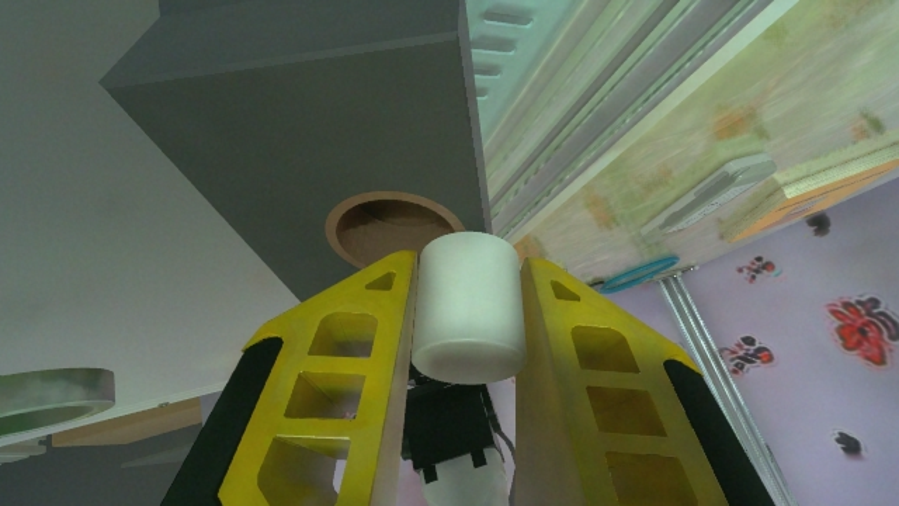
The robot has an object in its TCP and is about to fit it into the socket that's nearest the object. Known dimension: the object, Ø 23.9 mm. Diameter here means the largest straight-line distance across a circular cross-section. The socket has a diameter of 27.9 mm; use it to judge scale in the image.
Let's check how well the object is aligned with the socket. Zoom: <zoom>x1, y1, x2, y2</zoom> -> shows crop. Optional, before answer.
<zoom>260, 106, 660, 506</zoom>
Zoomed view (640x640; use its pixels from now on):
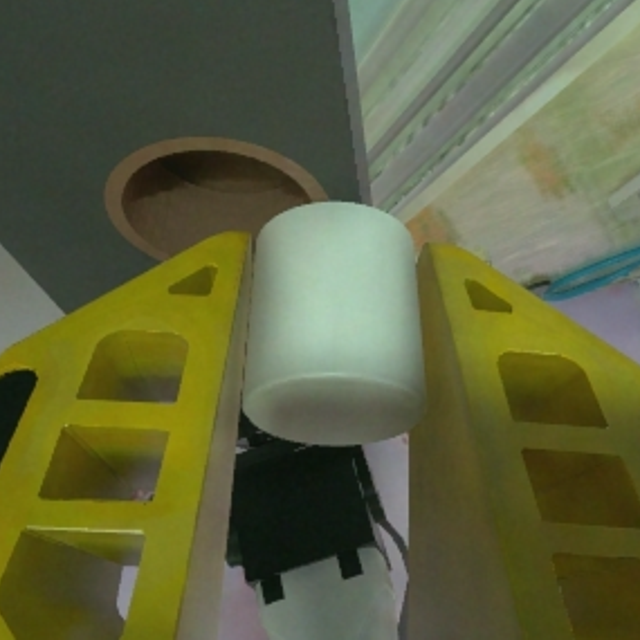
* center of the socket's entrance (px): [219, 216]
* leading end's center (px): [334, 251]
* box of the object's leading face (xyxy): [255, 201, 413, 292]
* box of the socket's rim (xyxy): [121, 149, 316, 268]
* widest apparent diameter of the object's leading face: 158 px
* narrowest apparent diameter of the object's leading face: 91 px
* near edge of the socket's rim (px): [216, 150]
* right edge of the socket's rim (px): [315, 223]
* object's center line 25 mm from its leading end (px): [333, 409]
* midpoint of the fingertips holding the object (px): [334, 255]
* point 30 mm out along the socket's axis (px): [191, 418]
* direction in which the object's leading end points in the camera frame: [0.03, -0.81, 0.59]
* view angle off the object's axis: 55°
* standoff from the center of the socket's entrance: 0.7 mm
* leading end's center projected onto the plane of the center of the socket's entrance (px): [334, 247]
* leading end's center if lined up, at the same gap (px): [219, 220]

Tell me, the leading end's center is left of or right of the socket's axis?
right

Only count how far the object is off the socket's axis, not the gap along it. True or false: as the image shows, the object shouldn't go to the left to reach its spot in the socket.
False

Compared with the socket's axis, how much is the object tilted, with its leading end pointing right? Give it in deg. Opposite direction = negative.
-1

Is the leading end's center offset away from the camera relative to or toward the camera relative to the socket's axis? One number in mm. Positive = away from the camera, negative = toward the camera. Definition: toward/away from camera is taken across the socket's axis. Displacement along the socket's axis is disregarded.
5.8

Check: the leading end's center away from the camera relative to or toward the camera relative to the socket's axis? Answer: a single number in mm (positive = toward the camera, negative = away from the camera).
-5.8

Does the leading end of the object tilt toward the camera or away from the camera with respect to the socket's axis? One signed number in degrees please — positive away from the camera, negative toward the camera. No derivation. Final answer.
1
